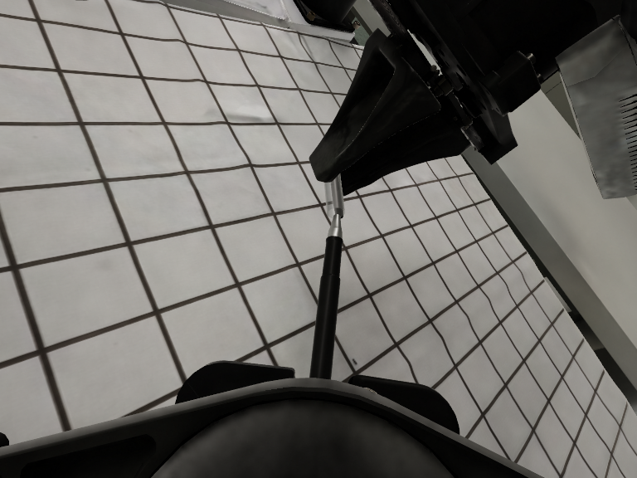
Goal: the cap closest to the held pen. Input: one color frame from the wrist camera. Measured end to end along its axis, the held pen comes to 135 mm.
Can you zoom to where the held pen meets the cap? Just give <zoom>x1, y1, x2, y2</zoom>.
<zoom>290, 180, 390, 280</zoom>
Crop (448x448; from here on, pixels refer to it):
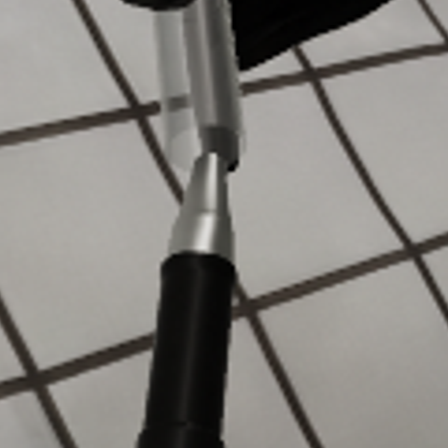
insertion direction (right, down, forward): [-0.07, -0.85, 0.52]
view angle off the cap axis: 54.9 deg
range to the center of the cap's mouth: 20.0 cm
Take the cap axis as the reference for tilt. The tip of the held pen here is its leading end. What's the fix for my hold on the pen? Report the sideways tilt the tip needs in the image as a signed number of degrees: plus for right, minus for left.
-9.8°
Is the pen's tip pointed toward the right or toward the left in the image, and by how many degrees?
Toward the right, 9.8°
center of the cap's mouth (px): (205, 149)
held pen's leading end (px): (210, 160)
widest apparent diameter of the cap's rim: 76 px
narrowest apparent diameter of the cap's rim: 44 px
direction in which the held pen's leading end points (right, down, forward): [0.11, -0.83, 0.54]
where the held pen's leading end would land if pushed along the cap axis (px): (207, 131)
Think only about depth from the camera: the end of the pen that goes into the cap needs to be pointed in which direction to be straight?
Toward the camera
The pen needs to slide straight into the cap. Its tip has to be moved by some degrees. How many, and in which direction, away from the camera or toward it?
2.7 degrees, toward the camera.
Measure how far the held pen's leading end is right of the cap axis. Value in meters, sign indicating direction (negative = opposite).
0.0004
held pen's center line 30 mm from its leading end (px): (187, 387)
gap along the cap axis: 0.0041 m
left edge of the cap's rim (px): (167, 153)
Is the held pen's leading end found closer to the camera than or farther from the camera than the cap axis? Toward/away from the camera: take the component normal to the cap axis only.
closer
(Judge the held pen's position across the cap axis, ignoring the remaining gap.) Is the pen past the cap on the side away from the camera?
No
